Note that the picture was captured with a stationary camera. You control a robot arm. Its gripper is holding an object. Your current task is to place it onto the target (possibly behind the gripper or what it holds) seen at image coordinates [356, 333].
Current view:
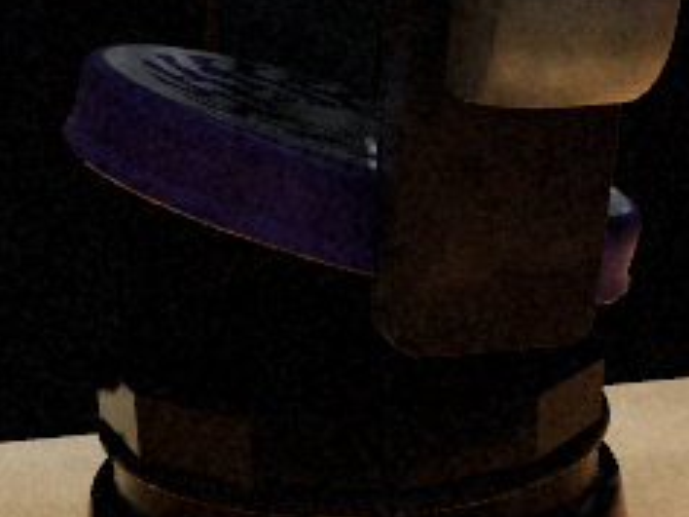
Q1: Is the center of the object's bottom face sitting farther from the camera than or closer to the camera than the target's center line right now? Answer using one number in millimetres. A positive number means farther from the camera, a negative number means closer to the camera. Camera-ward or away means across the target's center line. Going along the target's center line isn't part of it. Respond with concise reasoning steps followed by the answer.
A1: Lower end at (355, 207), target at (356, 333)
Gap along the axis ≈ 14.8 mm
Pushed straight on, it lands at (359, 326)
Its miss has a component of 6.3 px farther from the camera
Scale that way ≈ 2.51 px/mm
Offset = 6.3 / 2.51 = 2.5 mm
Answer: 2.5
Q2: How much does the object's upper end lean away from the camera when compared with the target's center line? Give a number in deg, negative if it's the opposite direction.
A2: 2
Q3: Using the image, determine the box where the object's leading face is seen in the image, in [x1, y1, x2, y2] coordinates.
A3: [63, 118, 626, 309]
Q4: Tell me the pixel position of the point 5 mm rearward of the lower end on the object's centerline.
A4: (366, 166)
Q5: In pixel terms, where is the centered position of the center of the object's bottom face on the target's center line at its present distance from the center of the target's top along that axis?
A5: (352, 212)
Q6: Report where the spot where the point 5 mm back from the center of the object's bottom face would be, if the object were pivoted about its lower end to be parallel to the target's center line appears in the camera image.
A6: (354, 165)
